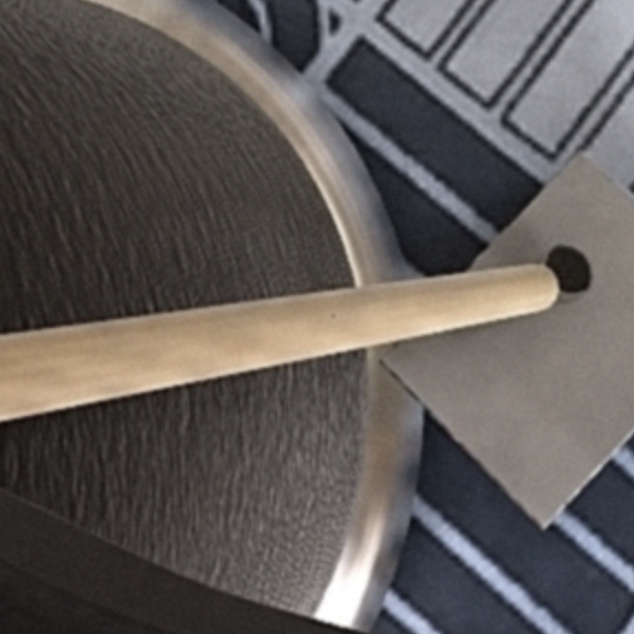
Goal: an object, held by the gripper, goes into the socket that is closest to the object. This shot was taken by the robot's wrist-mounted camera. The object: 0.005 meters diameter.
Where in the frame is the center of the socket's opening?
(562, 274)

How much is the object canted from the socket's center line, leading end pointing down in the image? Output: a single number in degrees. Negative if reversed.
-0.1

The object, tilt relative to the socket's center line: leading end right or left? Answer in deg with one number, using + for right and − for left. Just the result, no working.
+11.5

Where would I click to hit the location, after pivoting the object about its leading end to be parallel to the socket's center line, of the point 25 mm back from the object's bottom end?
(523, 298)

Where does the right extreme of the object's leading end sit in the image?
(560, 287)

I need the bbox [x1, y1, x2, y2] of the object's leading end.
[515, 264, 560, 310]

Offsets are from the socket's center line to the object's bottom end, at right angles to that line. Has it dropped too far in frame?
Yes

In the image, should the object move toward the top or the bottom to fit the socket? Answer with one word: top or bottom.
top

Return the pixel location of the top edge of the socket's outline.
(562, 244)

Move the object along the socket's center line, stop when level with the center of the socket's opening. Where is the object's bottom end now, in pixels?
(539, 285)

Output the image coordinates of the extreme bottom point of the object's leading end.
(538, 310)

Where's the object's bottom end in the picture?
(537, 287)

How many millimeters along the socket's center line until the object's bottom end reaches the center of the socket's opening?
Can't tell exactly from nearly end-on: about 0 to 12 mm. A look from the side would settle it.

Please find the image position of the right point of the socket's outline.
(591, 275)

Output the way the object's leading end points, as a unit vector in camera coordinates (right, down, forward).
[0.29, 0.19, 0.94]

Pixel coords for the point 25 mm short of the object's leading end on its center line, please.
(472, 298)
